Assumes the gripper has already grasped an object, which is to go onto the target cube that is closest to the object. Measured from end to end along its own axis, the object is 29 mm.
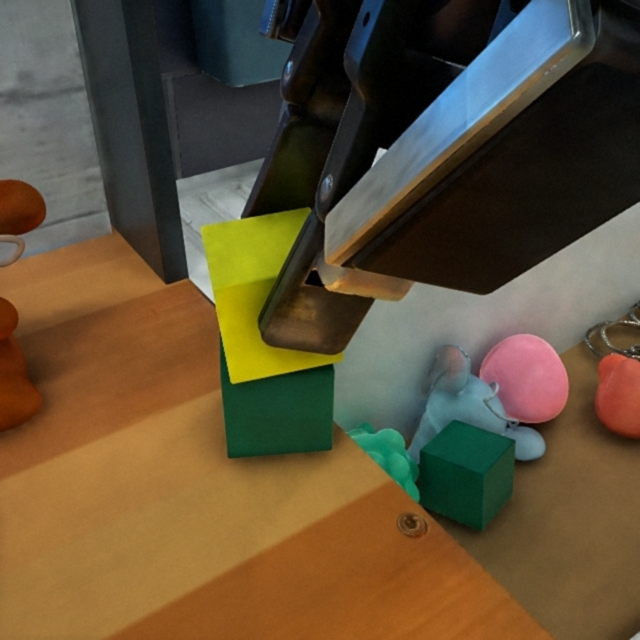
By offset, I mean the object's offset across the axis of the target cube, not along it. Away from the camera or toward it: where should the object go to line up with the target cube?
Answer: Away from it
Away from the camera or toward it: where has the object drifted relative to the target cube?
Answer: Toward it
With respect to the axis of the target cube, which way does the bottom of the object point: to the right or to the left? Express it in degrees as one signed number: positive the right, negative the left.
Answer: 5
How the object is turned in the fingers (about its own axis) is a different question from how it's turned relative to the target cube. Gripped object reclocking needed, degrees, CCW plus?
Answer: -3°
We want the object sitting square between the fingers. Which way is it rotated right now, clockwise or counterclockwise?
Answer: Right now it's rotated counterclockwise, by 3°.
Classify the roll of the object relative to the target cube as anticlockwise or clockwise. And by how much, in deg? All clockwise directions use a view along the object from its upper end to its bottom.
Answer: Anticlockwise, 6°
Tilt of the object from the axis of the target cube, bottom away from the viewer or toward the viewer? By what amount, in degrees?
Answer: Away, 1°
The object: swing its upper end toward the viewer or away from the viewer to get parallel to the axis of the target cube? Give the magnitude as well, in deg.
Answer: Away, 1°
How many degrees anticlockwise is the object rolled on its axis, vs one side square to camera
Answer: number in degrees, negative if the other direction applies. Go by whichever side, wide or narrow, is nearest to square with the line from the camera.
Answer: 6
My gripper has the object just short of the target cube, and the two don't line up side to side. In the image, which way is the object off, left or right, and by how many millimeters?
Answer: Right, 1.1 mm
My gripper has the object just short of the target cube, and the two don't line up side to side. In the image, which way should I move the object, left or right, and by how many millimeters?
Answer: Left, 1.1 mm
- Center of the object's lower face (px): (278, 338)
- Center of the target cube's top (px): (274, 340)
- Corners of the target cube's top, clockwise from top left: (218, 312), (321, 306), (335, 370), (219, 379)
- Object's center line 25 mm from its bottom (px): (267, 259)
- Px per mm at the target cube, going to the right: 3.7
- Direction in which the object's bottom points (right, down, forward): [0.07, 0.79, 0.60]
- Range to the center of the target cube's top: 19.5 cm
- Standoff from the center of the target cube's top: 1.9 mm
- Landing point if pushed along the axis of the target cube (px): (278, 344)
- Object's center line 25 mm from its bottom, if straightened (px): (275, 257)
